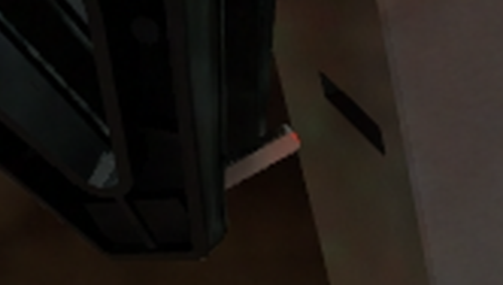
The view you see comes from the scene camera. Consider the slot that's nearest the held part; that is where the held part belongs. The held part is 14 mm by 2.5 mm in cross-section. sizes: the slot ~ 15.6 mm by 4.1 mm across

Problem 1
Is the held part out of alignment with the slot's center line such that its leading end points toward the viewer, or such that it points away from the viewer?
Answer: Toward
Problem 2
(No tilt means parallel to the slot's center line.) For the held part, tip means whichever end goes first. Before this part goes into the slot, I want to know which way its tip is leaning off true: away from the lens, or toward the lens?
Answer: Toward the lens
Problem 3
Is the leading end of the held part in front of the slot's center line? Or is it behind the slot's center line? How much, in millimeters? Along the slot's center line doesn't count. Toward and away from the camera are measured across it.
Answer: 0.0 mm
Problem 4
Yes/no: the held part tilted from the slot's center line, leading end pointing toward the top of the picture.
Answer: Yes
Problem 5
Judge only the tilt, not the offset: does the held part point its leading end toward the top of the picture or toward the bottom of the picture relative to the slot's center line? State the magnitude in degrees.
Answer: Up, 9°
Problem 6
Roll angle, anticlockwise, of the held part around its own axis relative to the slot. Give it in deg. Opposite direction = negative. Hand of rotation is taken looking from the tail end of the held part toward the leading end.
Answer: 9
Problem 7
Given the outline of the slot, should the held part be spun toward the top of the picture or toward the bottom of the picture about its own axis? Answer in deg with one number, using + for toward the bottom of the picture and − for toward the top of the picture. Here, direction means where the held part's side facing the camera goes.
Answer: 9
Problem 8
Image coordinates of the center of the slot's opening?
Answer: (350, 110)
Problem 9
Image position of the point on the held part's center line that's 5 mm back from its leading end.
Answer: (253, 156)
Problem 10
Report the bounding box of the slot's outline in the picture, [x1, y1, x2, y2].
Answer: [319, 70, 385, 156]
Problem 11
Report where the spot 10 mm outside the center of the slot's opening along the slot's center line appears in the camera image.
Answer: (265, 142)
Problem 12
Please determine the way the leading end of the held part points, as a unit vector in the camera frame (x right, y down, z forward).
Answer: [0.84, -0.51, -0.19]
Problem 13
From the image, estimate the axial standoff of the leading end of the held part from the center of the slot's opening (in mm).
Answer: 6.8 mm
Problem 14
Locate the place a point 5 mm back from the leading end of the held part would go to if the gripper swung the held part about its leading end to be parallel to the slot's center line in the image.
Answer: (251, 150)
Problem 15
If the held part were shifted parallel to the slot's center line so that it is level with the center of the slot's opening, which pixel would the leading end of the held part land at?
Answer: (351, 113)
